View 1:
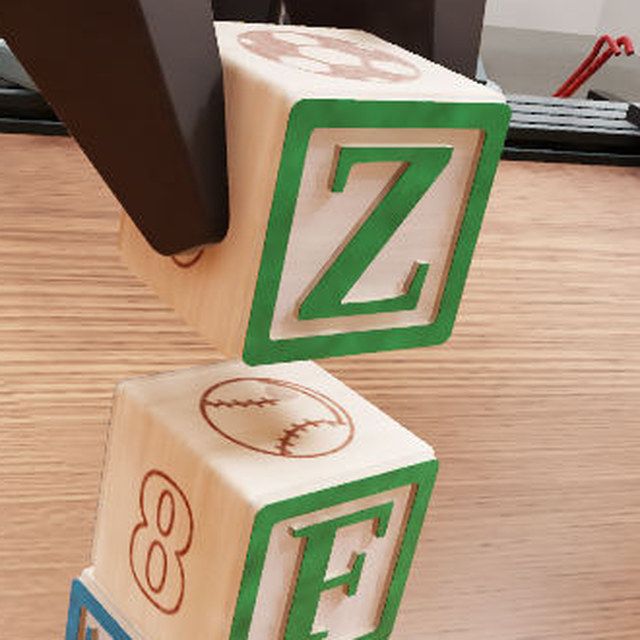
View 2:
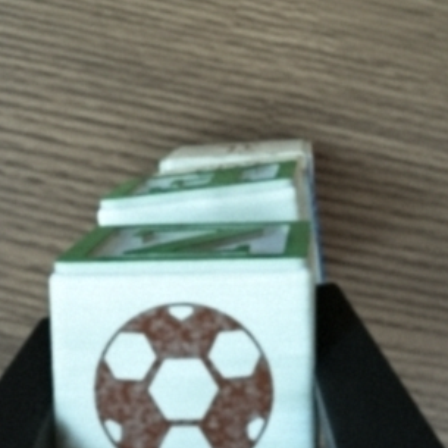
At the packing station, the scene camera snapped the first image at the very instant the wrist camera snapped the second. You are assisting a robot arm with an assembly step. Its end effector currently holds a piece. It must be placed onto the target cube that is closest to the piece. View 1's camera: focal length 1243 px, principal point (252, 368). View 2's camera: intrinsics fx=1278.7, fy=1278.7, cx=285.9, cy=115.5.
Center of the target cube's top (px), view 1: (277, 414)
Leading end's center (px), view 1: (278, 302)
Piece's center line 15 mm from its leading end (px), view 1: (302, 182)
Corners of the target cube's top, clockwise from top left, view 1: (111, 378), (296, 343), (447, 450), (254, 505)
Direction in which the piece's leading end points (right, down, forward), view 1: [-0.18, 0.88, 0.44]
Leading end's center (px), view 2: (208, 330)
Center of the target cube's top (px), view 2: (208, 289)
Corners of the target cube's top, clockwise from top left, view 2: (94, 200), (297, 176), (321, 377), (120, 401)
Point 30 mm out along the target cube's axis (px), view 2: (189, 337)
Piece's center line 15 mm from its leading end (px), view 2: (196, 358)
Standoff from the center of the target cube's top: 14 mm
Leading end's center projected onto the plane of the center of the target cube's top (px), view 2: (215, 308)
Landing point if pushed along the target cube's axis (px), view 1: (258, 404)
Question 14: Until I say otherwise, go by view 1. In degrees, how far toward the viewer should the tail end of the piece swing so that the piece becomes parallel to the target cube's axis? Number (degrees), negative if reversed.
1
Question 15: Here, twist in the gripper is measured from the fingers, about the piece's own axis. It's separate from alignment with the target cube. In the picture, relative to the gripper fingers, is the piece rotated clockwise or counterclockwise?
It's rotated clockwise.
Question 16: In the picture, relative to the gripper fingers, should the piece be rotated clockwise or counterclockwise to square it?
It should be rotated counterclockwise.
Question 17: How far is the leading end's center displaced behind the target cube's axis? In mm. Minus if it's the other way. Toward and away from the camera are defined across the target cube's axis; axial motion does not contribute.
2
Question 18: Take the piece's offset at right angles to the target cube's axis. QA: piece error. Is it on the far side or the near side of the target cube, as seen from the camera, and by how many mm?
Far side, 2 mm
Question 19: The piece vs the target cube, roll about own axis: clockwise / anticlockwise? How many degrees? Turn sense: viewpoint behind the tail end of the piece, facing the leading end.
5° clockwise
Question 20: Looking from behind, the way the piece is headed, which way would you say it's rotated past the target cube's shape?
Clockwise.
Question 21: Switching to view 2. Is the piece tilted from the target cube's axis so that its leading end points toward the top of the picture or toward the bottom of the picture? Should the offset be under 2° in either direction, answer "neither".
neither
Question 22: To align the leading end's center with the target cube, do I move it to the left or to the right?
Left
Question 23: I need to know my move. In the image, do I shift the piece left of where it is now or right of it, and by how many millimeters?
Left of it, 1 mm
